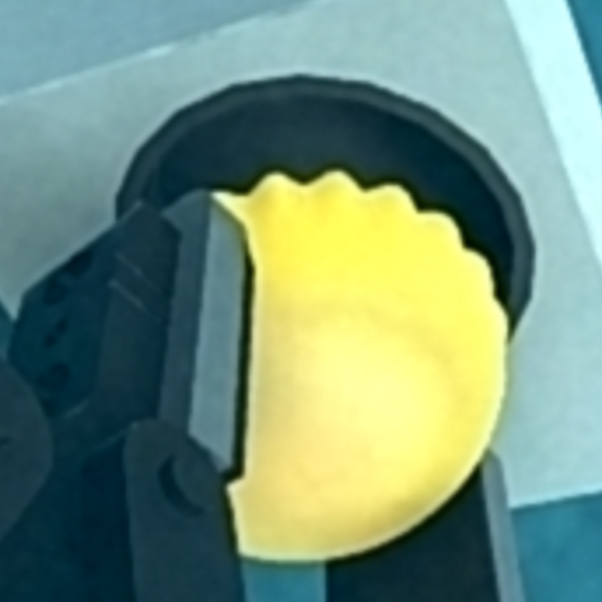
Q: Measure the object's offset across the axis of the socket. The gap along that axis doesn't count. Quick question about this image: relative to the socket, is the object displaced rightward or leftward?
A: It's displaced leftward.
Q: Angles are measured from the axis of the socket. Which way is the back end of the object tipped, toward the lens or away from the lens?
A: Toward the lens
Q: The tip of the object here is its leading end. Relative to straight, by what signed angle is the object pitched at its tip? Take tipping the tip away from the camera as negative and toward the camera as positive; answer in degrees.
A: -11°
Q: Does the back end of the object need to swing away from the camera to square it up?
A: Yes
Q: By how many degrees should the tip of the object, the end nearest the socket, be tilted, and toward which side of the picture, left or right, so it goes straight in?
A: 15° to the right
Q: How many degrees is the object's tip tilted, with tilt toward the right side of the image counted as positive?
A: -15°
